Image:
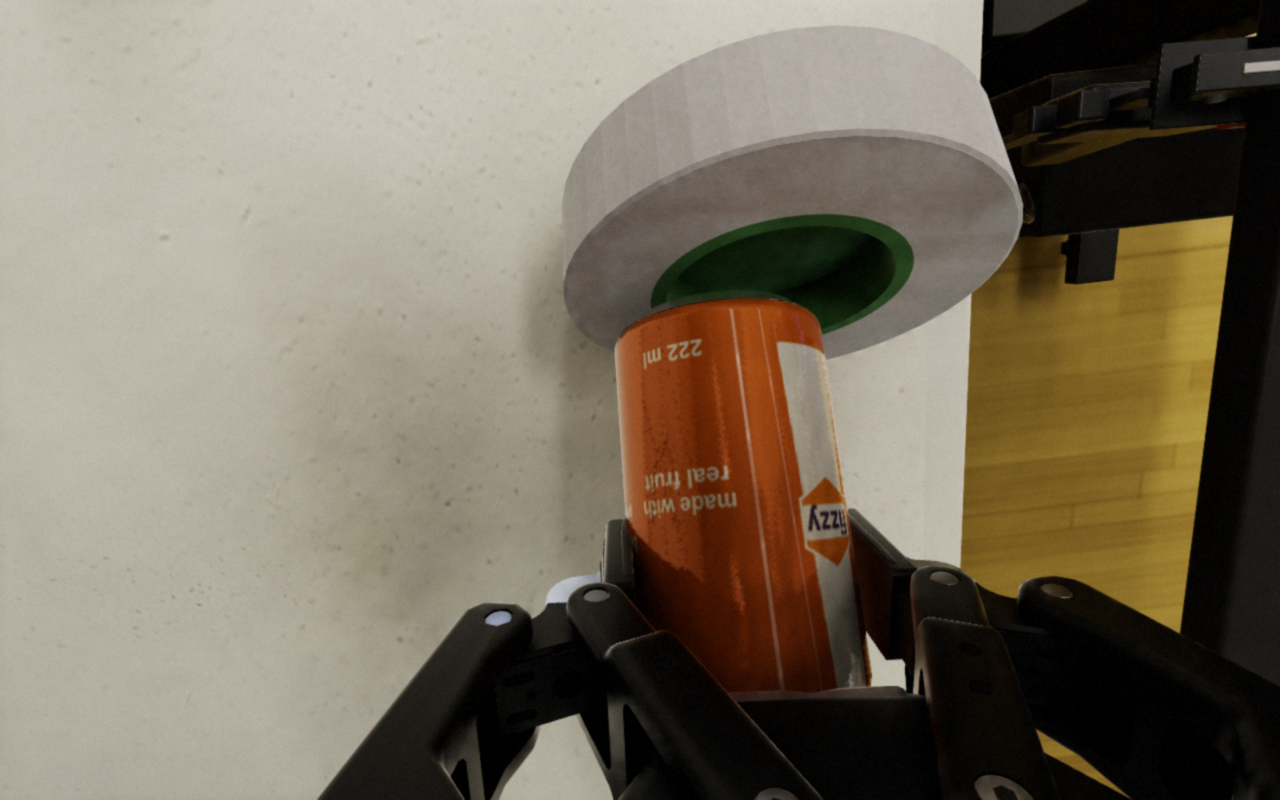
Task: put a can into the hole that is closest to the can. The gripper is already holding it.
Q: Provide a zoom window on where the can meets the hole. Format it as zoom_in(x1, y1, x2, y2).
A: zoom_in(320, 60, 1030, 770)
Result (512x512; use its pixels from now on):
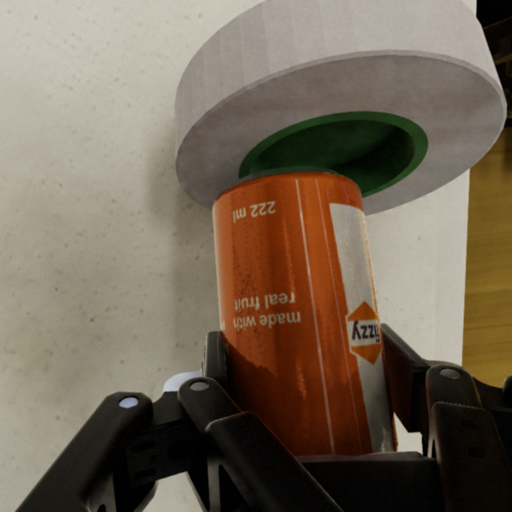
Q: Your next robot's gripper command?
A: Tilt the can's rear end 7 degrees toward the viewer, pivoting on its leading end. Shift the can 18.6 mm to the right. Then push it straight in.
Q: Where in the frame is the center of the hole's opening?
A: (329, 169)
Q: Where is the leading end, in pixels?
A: (283, 188)
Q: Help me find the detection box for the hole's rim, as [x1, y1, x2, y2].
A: [249, 119, 415, 203]
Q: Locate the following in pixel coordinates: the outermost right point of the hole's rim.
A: (414, 155)
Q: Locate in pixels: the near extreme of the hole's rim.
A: (328, 122)
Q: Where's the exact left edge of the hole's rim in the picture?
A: (250, 181)
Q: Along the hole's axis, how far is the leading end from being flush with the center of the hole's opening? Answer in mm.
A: 5.5 mm
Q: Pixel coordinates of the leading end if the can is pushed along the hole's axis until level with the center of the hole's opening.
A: (282, 176)
